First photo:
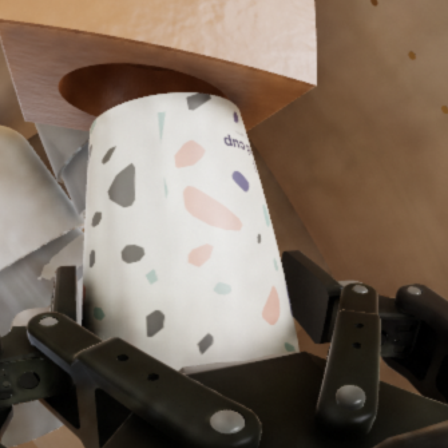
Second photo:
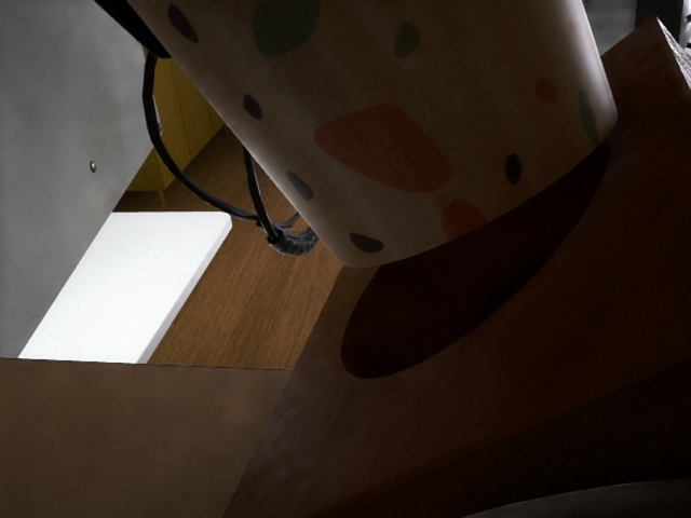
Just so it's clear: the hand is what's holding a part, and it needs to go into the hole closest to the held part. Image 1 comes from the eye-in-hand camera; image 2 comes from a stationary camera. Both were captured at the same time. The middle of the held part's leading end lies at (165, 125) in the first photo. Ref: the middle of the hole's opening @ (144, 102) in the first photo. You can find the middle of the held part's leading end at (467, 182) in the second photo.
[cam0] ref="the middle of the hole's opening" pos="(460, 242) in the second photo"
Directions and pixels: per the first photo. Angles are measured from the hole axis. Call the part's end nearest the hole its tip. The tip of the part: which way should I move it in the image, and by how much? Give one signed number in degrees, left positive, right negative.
-13°
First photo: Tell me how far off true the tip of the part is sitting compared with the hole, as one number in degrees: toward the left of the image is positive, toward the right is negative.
13°
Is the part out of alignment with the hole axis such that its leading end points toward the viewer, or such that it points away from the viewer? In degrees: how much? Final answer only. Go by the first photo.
5° away
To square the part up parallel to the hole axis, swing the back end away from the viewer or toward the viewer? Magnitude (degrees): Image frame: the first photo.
5° away
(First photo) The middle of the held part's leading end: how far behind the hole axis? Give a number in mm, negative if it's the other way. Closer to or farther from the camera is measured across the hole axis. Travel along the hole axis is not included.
-0.4
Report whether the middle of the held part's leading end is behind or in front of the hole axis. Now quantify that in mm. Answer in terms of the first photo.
0.4 mm in front
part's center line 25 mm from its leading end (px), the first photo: (172, 186)
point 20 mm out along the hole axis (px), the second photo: (393, 175)
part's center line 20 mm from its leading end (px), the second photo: (417, 93)
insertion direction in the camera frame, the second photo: [0.71, 0.67, 0.23]
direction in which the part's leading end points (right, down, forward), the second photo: [0.52, 0.82, 0.24]
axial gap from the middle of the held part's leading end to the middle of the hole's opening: 8.9 mm
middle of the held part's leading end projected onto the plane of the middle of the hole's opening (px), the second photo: (496, 213)
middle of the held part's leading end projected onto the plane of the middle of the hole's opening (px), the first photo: (167, 105)
